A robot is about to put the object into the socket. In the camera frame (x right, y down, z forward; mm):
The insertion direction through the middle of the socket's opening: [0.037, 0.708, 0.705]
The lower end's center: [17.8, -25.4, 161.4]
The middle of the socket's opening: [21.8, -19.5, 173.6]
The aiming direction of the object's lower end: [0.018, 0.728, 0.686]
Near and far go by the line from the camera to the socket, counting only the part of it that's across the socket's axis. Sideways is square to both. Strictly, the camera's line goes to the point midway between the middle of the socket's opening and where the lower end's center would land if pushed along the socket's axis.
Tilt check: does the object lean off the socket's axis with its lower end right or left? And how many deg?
Left, 1°
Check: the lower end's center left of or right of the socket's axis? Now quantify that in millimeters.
Left, 2.9 mm
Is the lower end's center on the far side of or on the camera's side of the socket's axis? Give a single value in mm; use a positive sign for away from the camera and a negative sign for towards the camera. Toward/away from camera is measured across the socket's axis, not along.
-4.9
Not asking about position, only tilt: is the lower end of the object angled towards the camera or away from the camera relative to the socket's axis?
Towards
